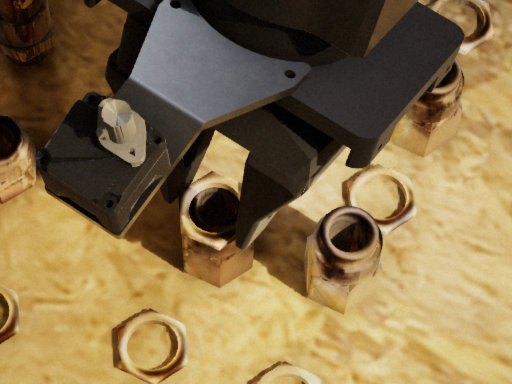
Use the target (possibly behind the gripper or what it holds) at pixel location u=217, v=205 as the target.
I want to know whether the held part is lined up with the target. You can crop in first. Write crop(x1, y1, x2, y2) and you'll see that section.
crop(140, 150, 270, 280)
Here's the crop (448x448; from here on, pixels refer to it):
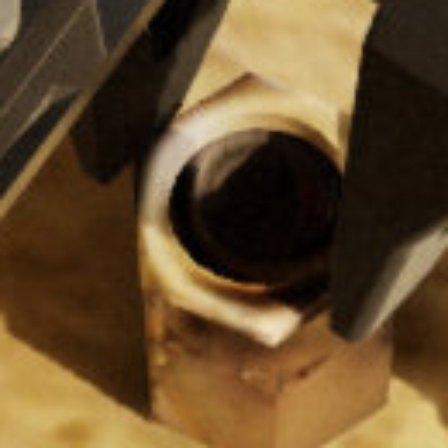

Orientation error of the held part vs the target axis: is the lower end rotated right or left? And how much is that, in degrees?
1° right

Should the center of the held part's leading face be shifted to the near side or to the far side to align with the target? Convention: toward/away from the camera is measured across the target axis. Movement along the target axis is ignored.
far side

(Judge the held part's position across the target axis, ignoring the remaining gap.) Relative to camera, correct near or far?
Far
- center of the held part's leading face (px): (260, 213)
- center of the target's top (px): (266, 191)
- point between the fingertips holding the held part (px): (251, 223)
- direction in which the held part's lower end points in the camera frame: [-0.01, 0.41, 0.91]
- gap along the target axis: 2.8 mm
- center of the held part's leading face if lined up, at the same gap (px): (266, 180)
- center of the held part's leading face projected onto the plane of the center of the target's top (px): (260, 224)
